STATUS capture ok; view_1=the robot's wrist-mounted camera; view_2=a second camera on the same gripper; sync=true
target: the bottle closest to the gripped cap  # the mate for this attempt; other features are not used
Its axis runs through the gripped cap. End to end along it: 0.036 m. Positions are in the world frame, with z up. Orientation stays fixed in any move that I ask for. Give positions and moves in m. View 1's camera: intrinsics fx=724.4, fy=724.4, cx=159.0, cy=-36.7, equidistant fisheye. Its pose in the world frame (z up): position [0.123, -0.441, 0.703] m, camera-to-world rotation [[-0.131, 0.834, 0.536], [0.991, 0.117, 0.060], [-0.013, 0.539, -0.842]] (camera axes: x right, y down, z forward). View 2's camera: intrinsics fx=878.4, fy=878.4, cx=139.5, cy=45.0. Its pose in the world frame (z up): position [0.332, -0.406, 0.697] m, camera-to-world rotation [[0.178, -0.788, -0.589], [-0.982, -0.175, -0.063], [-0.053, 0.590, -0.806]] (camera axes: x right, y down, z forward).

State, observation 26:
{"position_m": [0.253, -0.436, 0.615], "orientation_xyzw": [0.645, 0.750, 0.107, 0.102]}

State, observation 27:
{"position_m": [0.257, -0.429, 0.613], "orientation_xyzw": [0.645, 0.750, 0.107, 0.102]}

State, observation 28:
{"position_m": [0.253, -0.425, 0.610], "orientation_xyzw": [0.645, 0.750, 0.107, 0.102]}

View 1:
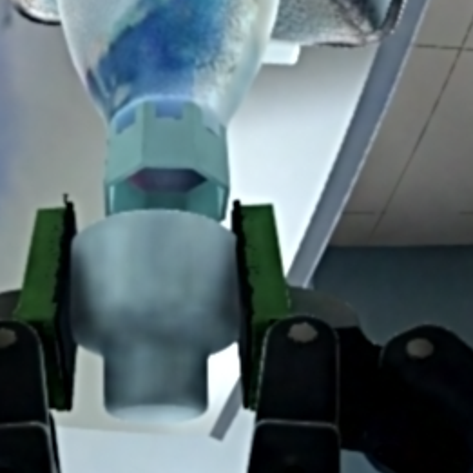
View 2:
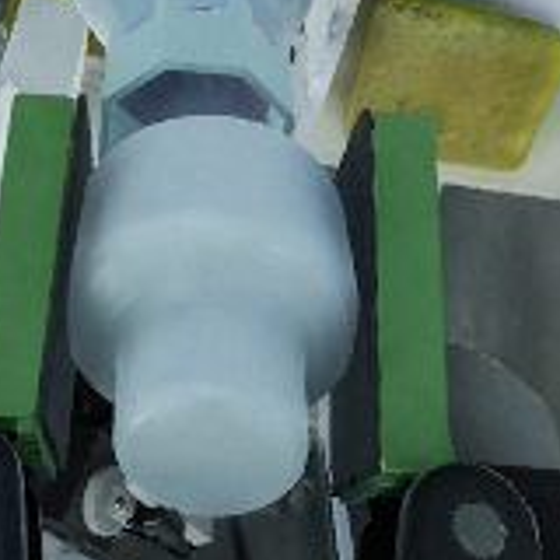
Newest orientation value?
[0.645, 0.750, 0.107, 0.102]

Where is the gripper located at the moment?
[0.253, -0.425, 0.610]

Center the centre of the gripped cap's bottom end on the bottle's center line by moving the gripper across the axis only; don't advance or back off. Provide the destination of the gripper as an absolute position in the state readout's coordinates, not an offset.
[0.255, -0.423, 0.610]

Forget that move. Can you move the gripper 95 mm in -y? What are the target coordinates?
[0.253, -0.520, 0.610]
